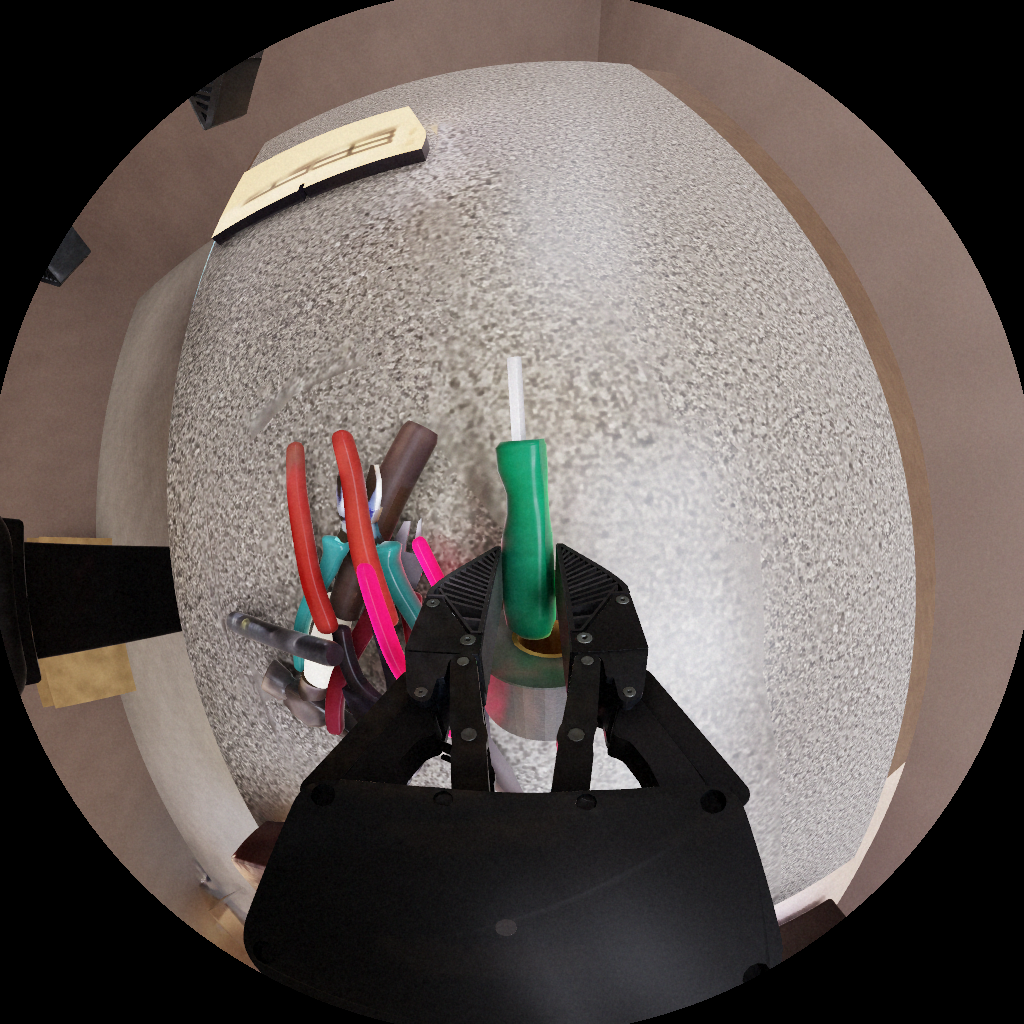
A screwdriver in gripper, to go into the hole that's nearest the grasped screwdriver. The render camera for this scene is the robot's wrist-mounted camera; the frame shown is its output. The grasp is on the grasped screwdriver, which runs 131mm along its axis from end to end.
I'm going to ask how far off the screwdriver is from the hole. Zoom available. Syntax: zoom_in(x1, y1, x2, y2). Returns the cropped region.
zoom_in(400, 450, 670, 720)
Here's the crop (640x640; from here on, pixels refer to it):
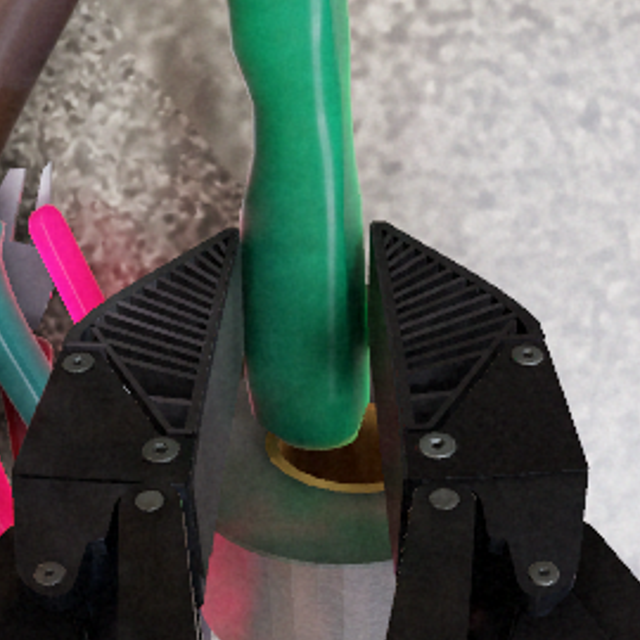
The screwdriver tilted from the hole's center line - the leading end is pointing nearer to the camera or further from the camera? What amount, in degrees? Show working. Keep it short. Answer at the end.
If it were straight, the screwdriver would be seen about 52° from end-on
It's seen about 58° from end-on
Its rear end leans 58 - 52 = 6° further from the camera, so its leading end points nearer to the camera
So: 6° nearer
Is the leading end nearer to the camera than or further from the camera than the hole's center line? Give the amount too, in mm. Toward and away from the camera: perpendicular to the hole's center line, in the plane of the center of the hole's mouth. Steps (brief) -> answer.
Leading end at (317, 436), hole at (348, 443)
Gap along the axis ≈ 2.1 mm
Pushed straight in, it lands at (317, 444)
Its miss has a component of 0.6 px further from the camera
Scale that way ≈ 2.87 px/mm
Offset = 0.6 / 2.87 = 0.2 mm
So: 0.2 mm further
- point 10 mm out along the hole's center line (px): (347, 406)
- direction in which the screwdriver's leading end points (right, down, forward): [0.07, 0.97, 0.22]
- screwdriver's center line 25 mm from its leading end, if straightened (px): (312, 337)
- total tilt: 6°
